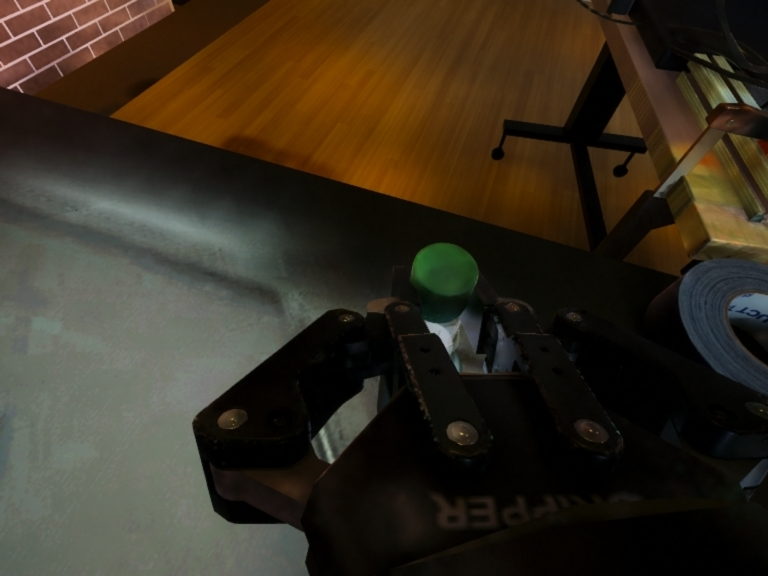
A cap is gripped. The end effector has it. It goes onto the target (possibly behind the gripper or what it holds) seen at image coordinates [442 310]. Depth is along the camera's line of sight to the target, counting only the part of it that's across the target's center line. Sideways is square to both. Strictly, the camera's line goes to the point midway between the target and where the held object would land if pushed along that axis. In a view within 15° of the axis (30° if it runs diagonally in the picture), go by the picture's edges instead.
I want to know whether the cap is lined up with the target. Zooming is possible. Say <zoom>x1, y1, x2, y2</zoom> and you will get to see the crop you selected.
<zoom>370, 250, 480, 360</zoom>
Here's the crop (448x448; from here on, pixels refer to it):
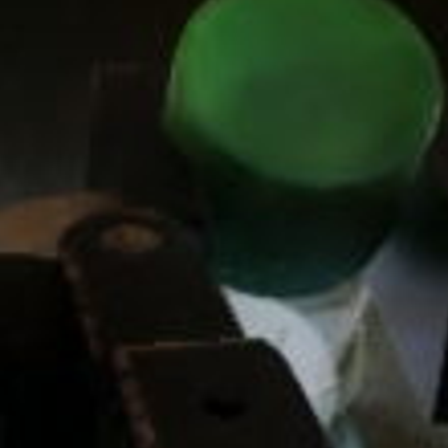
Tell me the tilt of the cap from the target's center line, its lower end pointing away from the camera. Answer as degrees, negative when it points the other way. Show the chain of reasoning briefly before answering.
Lower end at (271, 195)
20 mm back along its center line: (305, 86)
If it were straight, that would be at (307, 83)
The difference has a component of 4.4 px nearer to the camera
At about 8.43 px/mm, that's 4.4 / 8.43 = 0.5 mm
Its rear end leans asin(0.5 / 20) = 1° that way, so its lower end points further from the camera
=> +1
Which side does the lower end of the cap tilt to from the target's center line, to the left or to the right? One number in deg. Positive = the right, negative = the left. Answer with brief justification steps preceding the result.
Lower end at (271, 195)
20 mm back along its center line: (305, 86)
If it were straight, that would be at (307, 83)
The difference has a component of 0.9 px to the left
At about 10.73 px/mm, that's 0.9 / 10.73 = 0.1 mm
Its rear end leans asin(0.1 / 20) = 0° that way
=> 0
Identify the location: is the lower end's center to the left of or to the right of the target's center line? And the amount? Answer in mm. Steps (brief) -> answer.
Lower end at (271, 195), target at (293, 247)
Gap along the axis ≈ 8.5 mm
Pushed straight on, it lands at (258, 235)
Its miss has a component of 37.1 px to the left
Scale that way ≈ 9.25 px/mm
Offset = 37.1 / 9.25 = 4.0 mm
=> 4.0 mm left
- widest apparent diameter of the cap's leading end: 239 px
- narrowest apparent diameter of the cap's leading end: 199 px
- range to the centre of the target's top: 17.0 cm
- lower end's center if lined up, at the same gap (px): (308, 207)
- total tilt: 2 degrees
